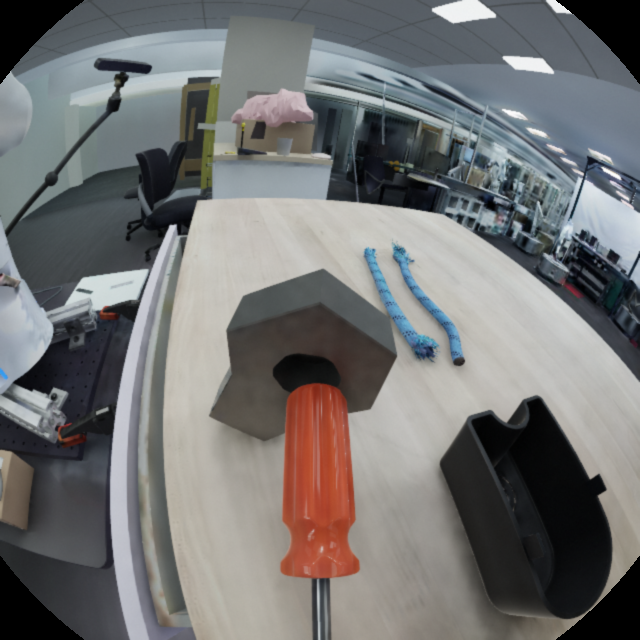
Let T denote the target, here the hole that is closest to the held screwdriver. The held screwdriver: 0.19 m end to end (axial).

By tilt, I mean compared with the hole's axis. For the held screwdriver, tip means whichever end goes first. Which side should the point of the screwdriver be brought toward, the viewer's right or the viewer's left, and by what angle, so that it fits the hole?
The viewer's right, 5.0°
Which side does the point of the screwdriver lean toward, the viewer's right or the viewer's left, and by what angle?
The viewer's left, 5.0°
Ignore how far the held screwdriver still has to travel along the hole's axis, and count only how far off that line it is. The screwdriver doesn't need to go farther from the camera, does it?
No, it doesn't.
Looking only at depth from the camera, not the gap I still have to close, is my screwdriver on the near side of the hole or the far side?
It's on the far side.
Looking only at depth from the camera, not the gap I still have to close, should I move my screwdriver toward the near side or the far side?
Toward the near side.
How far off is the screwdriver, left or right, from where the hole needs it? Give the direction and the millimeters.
6 mm right
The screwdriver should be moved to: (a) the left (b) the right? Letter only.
a
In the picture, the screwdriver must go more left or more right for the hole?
More left
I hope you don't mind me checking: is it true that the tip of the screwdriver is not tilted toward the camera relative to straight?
No
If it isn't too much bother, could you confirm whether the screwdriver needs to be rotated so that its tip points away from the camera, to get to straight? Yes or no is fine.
Yes
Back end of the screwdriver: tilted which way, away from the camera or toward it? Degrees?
Away from the camera, 4.0°
